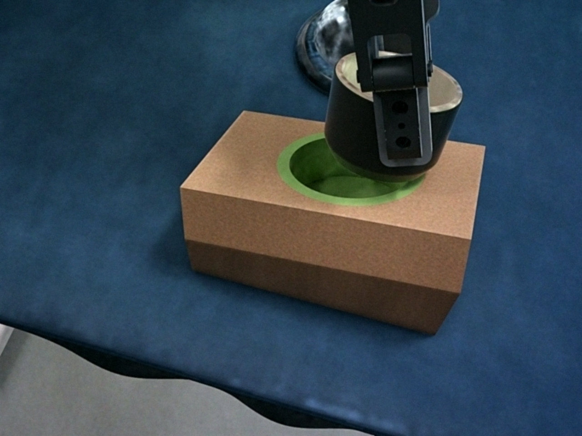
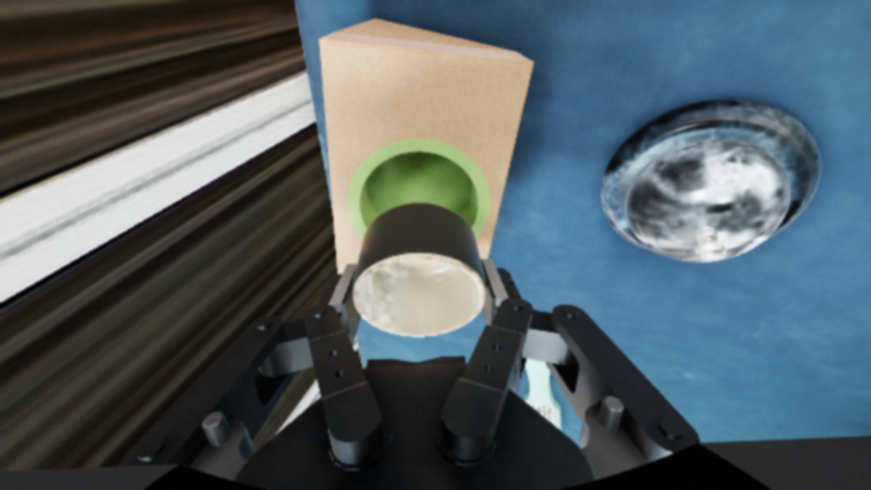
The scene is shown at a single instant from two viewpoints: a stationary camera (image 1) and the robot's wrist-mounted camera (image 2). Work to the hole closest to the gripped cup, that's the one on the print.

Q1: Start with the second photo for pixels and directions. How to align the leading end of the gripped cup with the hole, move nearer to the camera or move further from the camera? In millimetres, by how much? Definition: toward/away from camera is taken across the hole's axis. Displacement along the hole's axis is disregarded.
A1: nearer, 13.0 mm
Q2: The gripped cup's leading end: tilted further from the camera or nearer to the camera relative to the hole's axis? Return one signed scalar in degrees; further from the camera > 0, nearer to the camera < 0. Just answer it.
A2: -9
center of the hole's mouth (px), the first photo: (350, 164)
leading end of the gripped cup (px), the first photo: (377, 155)
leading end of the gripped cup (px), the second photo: (419, 236)
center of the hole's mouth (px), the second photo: (419, 208)
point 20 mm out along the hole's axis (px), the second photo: (419, 229)
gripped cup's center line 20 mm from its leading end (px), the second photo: (419, 265)
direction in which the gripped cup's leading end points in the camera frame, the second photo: [-0.03, -0.70, 0.71]
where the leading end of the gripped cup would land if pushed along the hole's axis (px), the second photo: (419, 229)
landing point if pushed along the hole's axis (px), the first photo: (376, 167)
